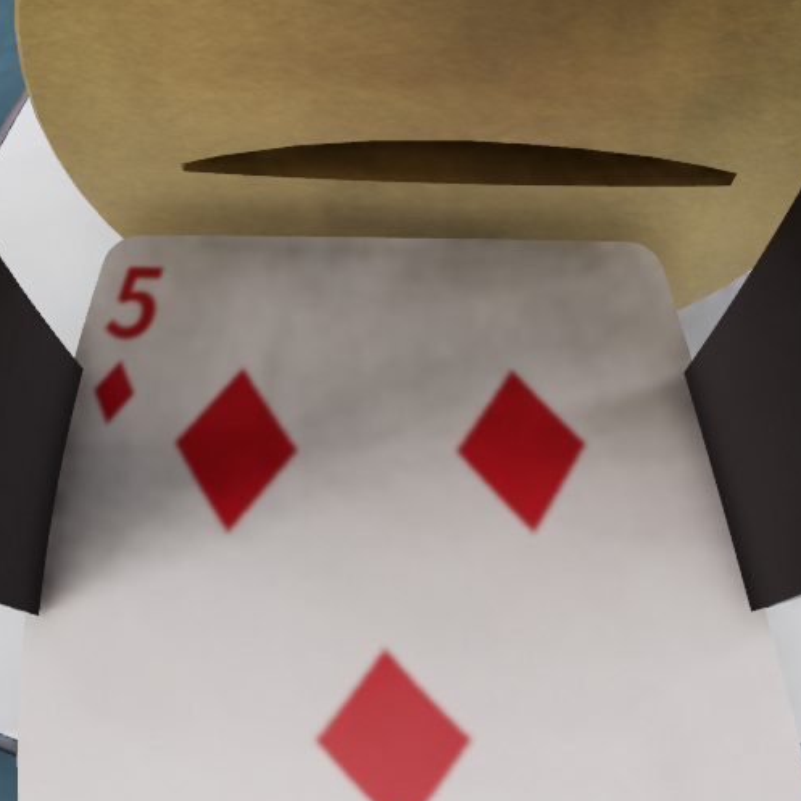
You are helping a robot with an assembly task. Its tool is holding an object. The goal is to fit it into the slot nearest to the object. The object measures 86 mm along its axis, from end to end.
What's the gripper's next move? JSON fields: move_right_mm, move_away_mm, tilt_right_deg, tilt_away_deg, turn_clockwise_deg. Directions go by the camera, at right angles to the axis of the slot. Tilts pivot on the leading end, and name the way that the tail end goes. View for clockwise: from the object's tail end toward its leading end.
{"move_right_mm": 8.1, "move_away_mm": -3.0, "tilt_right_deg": -2, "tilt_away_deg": 3, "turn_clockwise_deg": 0}
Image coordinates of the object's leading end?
[378, 243]
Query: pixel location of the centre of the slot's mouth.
[464, 163]
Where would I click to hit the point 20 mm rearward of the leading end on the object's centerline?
[376, 445]
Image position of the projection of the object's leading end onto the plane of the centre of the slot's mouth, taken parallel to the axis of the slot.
[382, 179]
